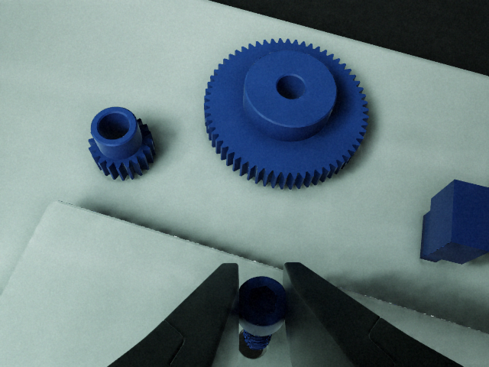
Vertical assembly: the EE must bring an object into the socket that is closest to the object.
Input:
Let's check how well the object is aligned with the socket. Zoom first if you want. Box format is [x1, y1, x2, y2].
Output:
[200, 267, 300, 367]
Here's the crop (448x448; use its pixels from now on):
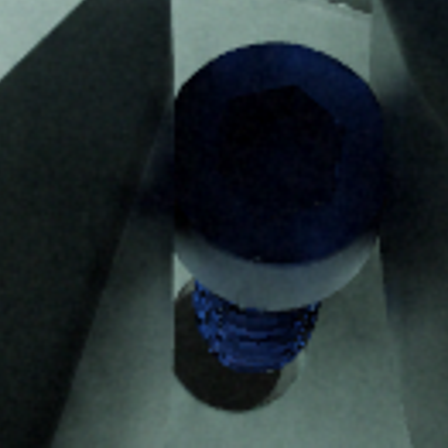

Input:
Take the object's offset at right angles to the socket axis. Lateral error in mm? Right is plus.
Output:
1.0 mm

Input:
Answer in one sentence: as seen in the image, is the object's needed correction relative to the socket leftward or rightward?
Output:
Its needed correction is leftward.

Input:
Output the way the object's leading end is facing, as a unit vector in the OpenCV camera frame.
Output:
[-0.02, 0.59, 0.81]

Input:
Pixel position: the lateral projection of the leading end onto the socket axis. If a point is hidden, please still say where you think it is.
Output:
[239, 332]

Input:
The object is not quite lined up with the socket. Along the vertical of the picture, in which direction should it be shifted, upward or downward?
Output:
Downward

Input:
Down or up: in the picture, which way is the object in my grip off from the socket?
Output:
up

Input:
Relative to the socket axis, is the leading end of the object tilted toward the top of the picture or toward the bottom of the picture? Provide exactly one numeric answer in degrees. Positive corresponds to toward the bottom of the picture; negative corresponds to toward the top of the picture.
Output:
12

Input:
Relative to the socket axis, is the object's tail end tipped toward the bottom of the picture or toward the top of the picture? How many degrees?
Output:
up, 12°

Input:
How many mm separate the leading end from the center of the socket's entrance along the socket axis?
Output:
Unclear from nearly end-on: about 0 to 13 mm. A look from the side would settle it.

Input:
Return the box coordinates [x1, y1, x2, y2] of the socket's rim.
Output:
[167, 262, 306, 410]

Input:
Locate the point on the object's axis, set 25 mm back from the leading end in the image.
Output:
[275, 167]

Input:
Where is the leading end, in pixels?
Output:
[254, 309]

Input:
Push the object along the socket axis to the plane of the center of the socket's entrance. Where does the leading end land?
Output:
[251, 312]

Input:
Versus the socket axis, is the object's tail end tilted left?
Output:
yes

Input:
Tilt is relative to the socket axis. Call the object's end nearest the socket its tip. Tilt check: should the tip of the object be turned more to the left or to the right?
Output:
left

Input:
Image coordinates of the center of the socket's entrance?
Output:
[237, 335]
